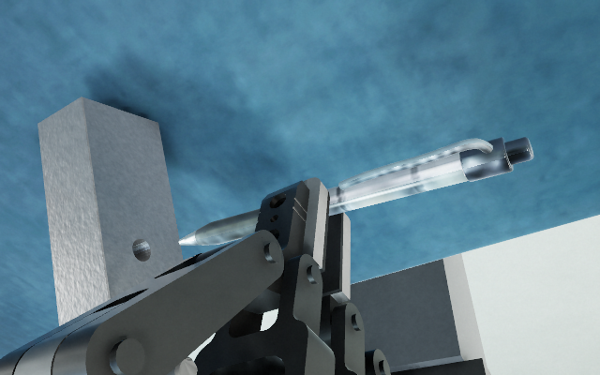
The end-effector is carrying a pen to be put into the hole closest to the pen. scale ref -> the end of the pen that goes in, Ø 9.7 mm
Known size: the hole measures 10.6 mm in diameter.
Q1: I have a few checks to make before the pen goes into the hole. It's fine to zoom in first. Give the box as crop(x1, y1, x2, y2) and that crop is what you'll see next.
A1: crop(110, 150, 280, 320)
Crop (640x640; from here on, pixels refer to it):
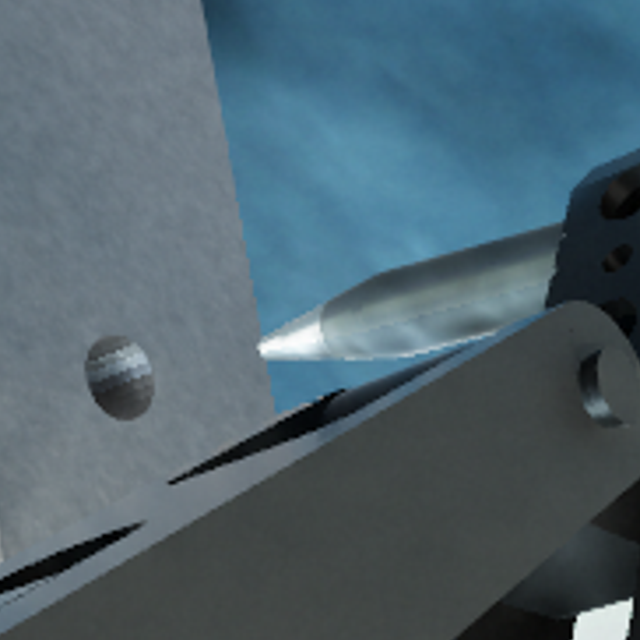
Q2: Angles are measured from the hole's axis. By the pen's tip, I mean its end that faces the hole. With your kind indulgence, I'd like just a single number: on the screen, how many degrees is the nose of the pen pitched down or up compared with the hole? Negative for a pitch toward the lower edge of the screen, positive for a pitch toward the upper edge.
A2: +4°
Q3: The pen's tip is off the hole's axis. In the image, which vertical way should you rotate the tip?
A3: Down
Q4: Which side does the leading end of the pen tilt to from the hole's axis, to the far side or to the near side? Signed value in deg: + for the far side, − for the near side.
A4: 8
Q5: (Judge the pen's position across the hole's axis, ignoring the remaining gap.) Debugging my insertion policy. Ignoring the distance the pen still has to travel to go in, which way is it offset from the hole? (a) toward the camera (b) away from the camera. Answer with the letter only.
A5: b
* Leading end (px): (268, 348)
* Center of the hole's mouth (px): (120, 377)
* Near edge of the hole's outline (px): (89, 389)
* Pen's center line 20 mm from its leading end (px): (391, 314)
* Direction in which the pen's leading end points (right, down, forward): [-0.82, 0.25, 0.52]
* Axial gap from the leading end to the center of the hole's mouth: 20.6 mm
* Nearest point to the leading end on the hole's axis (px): (247, 328)
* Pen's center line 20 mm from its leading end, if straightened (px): (401, 297)
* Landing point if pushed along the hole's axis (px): (141, 396)
